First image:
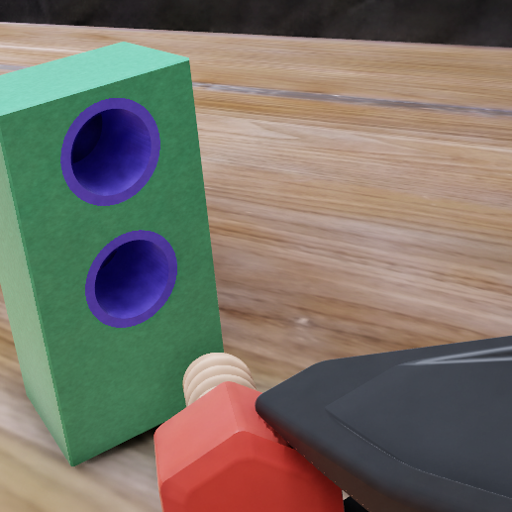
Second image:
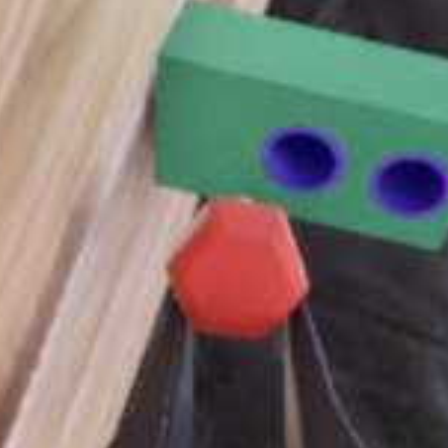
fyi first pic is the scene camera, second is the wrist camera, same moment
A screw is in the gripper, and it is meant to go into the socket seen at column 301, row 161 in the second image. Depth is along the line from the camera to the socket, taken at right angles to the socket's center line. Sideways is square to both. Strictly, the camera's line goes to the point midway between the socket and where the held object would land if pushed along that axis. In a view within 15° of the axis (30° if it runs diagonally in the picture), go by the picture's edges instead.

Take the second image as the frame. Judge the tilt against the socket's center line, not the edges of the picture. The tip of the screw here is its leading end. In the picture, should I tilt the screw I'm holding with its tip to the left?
No
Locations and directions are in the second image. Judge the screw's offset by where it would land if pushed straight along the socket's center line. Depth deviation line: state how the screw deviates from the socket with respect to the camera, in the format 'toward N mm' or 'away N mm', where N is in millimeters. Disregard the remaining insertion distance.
away 3.7 mm
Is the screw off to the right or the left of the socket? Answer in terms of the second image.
It's off to the left.
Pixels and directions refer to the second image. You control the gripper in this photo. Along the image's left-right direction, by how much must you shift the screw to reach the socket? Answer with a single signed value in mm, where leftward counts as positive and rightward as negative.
-11.1 mm
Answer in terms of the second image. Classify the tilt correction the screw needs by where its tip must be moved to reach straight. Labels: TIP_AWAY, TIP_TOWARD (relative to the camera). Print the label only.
TIP_TOWARD
